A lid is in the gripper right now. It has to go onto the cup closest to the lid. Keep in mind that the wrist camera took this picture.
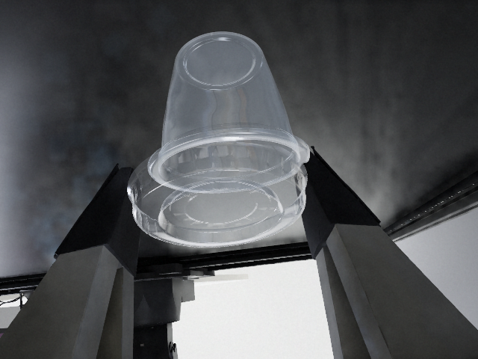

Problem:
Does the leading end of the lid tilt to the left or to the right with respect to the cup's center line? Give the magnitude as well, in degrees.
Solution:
0 degrees
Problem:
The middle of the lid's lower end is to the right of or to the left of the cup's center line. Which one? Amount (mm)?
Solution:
3.4 mm left
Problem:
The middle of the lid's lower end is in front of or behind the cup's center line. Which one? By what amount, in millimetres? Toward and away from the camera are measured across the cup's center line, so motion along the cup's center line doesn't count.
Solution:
0.3 mm behind
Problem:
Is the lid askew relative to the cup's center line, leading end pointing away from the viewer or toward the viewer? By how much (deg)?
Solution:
13 degrees away
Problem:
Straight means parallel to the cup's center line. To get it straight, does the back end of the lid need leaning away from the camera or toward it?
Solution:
Away from the camera
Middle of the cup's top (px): (230, 170)
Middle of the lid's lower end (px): (219, 192)
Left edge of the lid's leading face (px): (130, 201)
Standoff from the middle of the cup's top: 5.9 mm
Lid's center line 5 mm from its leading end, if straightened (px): (221, 211)
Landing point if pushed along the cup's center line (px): (217, 172)
